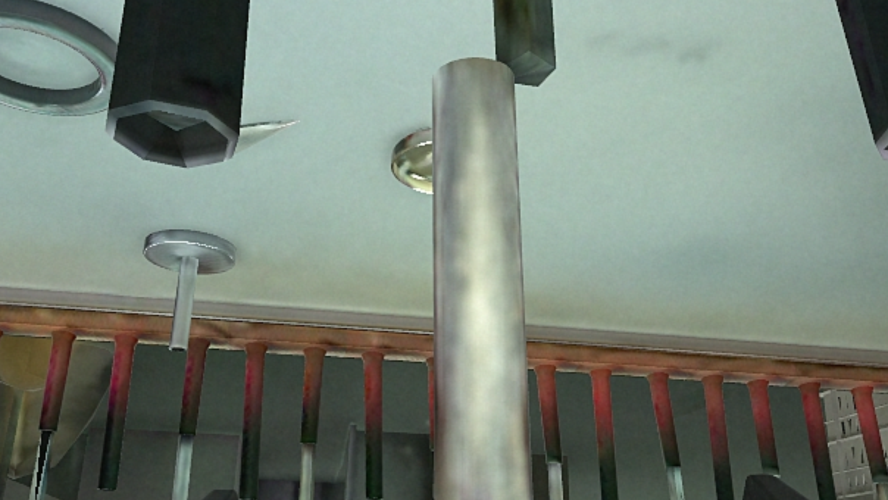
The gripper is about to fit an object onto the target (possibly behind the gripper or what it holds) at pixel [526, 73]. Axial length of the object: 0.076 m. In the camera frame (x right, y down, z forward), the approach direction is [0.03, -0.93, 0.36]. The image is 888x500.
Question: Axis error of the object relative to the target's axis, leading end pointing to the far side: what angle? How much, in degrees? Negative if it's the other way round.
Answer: -1
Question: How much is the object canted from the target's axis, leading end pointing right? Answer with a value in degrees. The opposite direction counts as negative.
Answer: -1
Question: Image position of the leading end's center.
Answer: x=472, y=80
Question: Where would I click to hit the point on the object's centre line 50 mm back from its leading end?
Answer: x=481, y=413
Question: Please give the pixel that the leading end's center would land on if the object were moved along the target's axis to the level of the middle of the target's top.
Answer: x=472, y=75
